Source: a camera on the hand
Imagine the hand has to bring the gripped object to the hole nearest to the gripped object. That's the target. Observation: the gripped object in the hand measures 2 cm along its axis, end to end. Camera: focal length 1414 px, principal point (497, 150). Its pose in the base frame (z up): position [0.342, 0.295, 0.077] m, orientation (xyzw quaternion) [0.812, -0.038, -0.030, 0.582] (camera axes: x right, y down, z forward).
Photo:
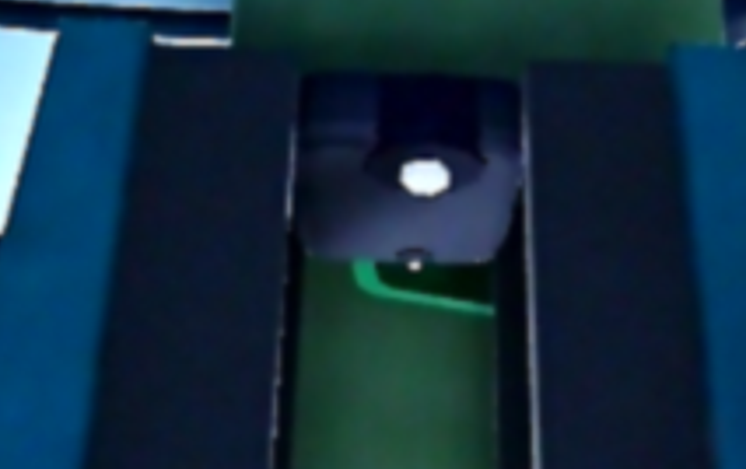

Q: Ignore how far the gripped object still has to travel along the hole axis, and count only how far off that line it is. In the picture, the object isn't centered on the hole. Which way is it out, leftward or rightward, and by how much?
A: Leftward, 5.8 mm
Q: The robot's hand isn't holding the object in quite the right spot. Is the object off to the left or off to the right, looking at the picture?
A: It's off to the left.
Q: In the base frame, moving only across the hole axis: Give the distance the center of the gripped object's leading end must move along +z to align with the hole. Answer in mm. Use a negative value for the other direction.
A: 0.4
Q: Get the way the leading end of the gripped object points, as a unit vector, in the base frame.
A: [-0.19, -0.97, 0.11]
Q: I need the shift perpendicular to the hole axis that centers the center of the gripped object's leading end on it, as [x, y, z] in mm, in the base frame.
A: [5.9, -1.3, 0.4]
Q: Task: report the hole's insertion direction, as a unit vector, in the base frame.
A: [-0.22, -0.98, 0.00]
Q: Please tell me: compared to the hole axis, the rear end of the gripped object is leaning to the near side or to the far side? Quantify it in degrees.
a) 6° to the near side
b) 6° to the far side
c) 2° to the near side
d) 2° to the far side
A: b
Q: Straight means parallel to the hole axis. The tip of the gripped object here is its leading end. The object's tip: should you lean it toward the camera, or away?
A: away
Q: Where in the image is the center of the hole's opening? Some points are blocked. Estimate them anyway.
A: (487, 259)
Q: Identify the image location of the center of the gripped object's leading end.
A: (399, 239)
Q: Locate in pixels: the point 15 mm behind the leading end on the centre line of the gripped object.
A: (409, 138)
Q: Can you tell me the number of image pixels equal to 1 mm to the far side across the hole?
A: 14.6
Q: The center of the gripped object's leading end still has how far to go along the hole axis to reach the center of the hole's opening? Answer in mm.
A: 2.6 mm
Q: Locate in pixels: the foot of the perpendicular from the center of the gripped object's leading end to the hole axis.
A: (492, 248)
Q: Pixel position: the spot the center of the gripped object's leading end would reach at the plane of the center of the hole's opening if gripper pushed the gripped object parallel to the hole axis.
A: (396, 249)
